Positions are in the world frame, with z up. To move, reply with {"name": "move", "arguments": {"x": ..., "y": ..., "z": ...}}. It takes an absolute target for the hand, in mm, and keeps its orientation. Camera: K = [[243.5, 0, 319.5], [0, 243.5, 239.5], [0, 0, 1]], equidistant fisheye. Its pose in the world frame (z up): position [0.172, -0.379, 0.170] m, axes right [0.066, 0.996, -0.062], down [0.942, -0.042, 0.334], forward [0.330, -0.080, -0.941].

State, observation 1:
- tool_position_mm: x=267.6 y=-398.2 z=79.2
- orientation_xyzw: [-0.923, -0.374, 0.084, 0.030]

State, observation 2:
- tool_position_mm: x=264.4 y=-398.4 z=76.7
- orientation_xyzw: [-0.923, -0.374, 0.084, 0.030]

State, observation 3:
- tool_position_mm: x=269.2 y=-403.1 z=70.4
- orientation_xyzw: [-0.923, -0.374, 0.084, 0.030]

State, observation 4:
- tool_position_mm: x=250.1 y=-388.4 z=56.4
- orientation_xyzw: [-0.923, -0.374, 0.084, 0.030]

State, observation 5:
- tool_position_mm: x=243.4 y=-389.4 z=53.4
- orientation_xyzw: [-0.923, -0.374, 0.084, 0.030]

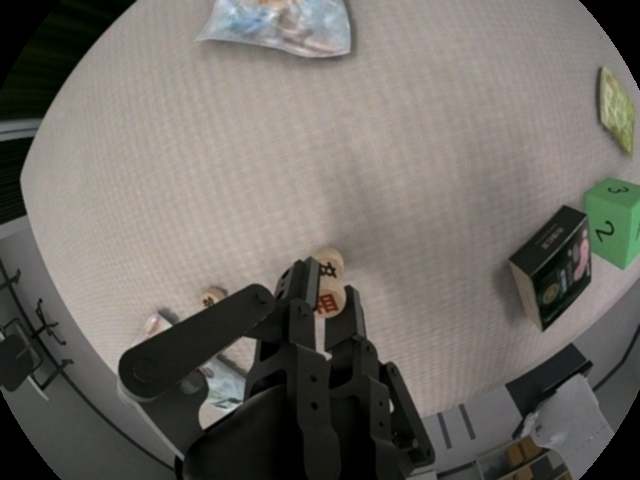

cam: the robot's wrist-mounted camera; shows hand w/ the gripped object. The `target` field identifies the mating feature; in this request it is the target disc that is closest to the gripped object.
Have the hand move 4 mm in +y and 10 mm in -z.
{"name": "move", "arguments": {"x": 243.4, "y": -385.4, "z": 43.4}}
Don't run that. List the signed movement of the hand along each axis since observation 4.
x=-6.7 y=-1.0 z=-3.0
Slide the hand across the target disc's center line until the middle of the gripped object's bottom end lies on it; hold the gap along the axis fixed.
{"name": "move", "arguments": {"x": 247.8, "y": -389.4, "z": 53.4}}
